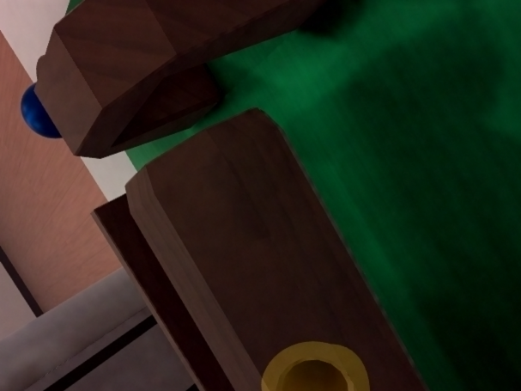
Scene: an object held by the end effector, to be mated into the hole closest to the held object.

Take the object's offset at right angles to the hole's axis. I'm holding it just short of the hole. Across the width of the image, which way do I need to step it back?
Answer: To the right.
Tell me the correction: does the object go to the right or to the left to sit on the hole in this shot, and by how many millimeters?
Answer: To the right, 5 millimeters
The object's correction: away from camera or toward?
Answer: Away from the camera.
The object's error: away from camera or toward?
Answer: Toward the camera.
